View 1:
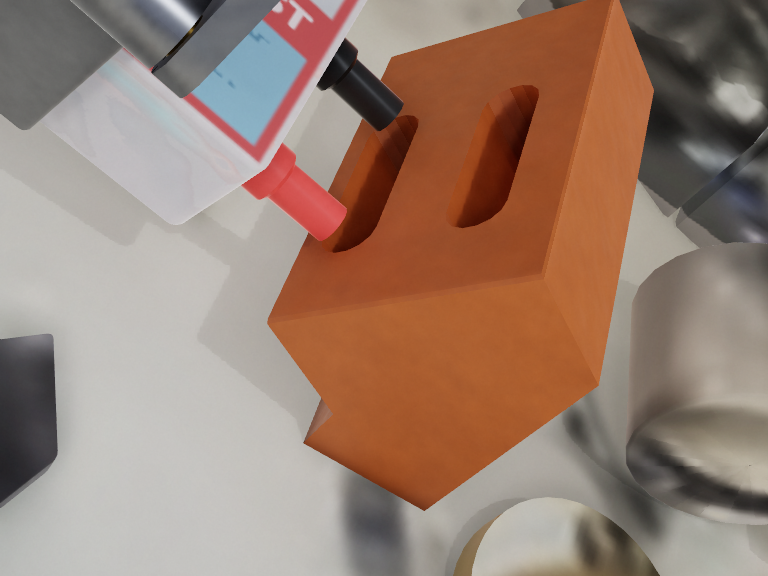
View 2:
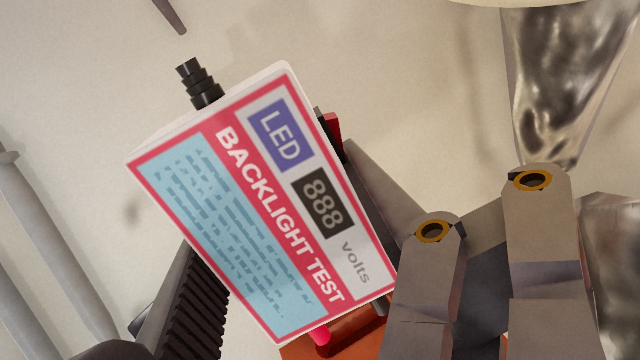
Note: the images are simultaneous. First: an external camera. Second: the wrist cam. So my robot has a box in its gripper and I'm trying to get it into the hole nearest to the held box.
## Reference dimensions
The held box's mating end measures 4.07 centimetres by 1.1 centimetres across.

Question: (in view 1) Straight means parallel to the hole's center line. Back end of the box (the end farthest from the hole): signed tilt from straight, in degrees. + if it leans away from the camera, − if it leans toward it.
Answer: 11°
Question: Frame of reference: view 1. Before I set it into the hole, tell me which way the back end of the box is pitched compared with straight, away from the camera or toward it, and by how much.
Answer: Away from the camera by 11°
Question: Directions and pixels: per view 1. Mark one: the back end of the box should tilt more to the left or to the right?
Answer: right
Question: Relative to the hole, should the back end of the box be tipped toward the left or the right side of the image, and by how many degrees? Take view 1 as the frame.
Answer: Toward the right side, 17 degrees
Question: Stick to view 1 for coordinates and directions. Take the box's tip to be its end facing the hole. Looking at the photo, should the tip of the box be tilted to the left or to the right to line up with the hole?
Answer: To the left.
